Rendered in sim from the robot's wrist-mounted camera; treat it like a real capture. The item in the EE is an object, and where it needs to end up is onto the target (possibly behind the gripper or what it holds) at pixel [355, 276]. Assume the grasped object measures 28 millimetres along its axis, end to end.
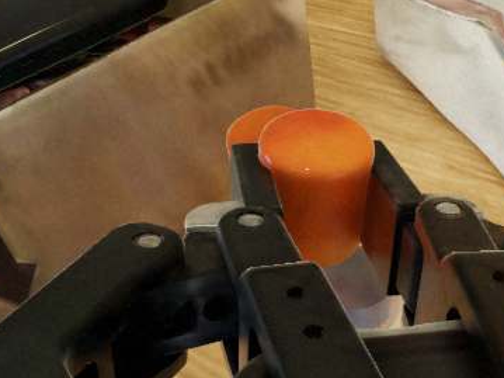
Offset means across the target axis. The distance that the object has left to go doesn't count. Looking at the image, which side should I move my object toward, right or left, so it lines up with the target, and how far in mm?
Right, 10.8 mm

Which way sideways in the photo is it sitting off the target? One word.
left

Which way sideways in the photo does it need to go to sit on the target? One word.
right

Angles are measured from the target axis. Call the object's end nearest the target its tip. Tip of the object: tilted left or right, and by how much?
Left by 10°

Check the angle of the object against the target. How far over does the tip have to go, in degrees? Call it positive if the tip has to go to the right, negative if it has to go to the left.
+10°

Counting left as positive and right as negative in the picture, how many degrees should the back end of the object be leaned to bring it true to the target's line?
10°

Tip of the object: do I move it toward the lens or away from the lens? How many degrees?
Away from the lens, 5°

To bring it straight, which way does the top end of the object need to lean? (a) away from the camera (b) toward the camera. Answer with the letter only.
b

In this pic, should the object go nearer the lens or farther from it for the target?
Nearer

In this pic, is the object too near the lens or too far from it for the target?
Too far

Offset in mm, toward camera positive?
-2.1 mm
